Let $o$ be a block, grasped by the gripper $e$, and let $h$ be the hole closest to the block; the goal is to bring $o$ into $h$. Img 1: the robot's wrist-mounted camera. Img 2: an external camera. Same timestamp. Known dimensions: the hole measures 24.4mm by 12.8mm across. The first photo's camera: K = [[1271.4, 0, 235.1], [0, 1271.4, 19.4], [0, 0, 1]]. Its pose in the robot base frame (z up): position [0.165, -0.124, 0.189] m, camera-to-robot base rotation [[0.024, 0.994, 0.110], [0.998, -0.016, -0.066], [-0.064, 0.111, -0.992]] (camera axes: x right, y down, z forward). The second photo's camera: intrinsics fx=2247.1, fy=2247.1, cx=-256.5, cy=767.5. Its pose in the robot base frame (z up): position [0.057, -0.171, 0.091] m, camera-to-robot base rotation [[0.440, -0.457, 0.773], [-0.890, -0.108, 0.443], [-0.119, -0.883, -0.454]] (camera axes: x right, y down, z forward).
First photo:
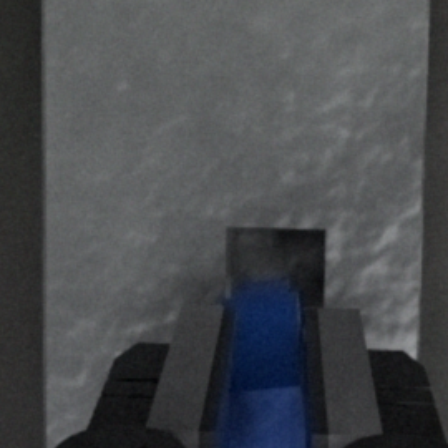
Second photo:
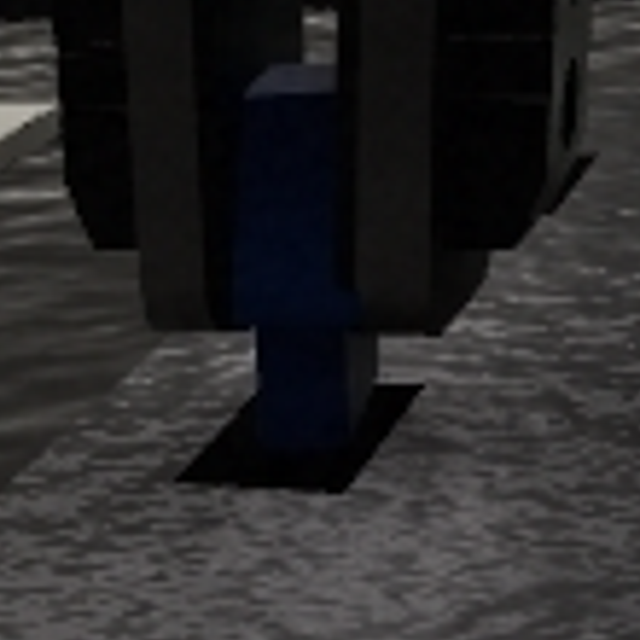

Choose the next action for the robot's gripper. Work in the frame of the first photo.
Roll the block 7.0 degrees clockwise, as seen from its back end. Shift the block 3.6 mm closer to the camera. Then guide it straight in.
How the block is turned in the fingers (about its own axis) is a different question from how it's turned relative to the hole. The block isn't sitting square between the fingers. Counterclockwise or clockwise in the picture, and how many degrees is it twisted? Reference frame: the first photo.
Counterclockwise, 7.0°
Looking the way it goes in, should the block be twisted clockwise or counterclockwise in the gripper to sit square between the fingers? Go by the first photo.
It should be twisted clockwise in the gripper.
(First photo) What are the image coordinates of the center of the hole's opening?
(274, 319)
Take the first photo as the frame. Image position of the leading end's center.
(270, 348)
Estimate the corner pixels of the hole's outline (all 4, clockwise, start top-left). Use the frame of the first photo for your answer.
(226, 226), (326, 229), (322, 412), (223, 408)
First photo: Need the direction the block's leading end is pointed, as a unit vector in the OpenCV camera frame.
[0.05, -0.10, 0.99]
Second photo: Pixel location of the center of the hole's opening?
(303, 432)
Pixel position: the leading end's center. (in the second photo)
(321, 409)
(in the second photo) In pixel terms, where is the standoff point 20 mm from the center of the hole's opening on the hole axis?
(301, 172)
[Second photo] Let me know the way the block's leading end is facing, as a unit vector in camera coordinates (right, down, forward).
[0.14, 0.88, 0.46]
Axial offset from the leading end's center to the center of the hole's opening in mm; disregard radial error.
0.6 mm
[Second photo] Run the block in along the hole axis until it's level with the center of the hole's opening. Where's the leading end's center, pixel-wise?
(321, 416)
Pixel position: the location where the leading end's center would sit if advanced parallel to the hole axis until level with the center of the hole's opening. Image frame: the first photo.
(270, 346)
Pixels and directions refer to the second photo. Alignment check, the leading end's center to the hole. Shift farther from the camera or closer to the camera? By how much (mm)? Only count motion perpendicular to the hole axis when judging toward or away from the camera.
Closer, 3.4 mm
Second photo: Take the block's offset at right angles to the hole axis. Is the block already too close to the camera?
No
